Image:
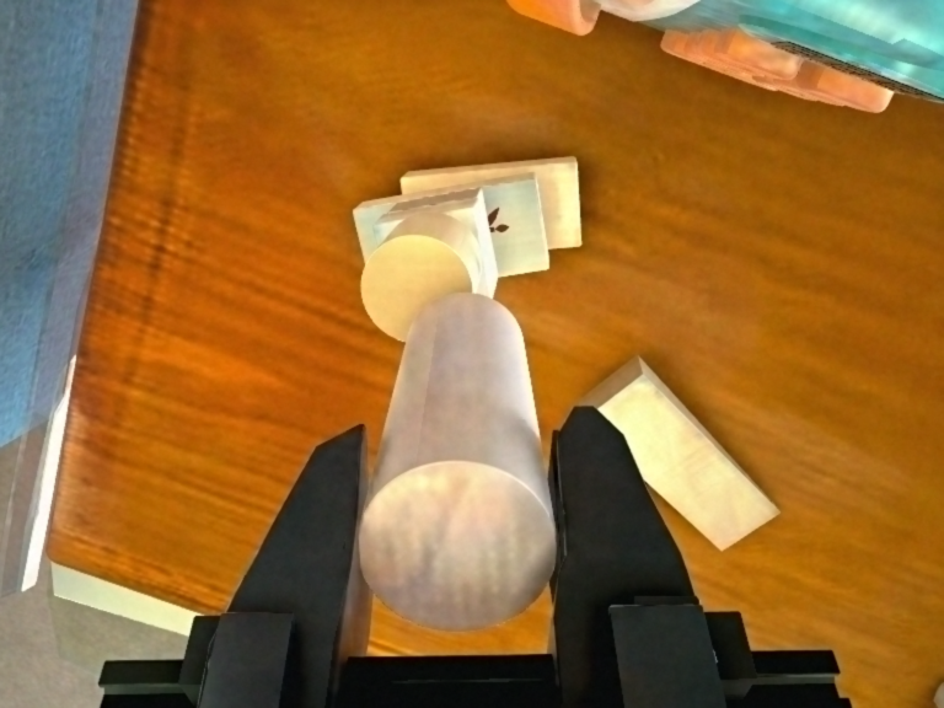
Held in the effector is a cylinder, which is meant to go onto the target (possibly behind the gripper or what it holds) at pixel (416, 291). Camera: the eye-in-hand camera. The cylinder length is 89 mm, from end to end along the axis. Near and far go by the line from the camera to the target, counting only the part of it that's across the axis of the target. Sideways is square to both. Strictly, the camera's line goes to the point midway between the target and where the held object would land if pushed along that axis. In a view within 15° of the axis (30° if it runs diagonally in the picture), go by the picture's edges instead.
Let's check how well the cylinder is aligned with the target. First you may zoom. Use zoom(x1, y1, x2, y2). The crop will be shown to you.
zoom(150, 110, 730, 690)
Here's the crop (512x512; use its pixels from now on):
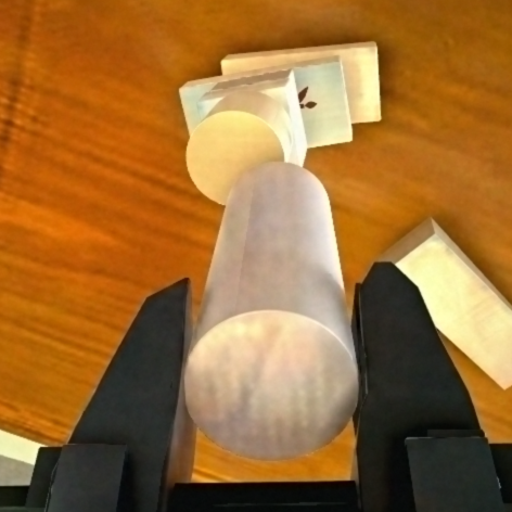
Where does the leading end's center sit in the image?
(278, 211)
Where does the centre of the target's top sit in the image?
(235, 160)
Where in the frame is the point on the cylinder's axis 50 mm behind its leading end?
(275, 288)
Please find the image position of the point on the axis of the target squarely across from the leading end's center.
(230, 168)
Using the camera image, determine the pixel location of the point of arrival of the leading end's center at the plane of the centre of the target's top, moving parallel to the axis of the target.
(280, 201)
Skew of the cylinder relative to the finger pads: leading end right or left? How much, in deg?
right, 1°
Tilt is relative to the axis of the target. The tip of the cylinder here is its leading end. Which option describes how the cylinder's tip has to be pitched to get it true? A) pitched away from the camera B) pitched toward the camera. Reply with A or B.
B
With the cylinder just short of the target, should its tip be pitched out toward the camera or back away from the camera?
Out toward the camera
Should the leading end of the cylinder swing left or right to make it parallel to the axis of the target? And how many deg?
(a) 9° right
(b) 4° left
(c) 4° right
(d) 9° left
c
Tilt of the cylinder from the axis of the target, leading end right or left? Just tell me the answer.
left
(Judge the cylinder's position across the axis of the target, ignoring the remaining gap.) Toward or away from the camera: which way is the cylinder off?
Away from the camera
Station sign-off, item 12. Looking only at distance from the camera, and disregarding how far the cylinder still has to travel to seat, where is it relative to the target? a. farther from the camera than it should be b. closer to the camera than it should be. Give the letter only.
a
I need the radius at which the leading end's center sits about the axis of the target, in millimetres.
18.2 mm
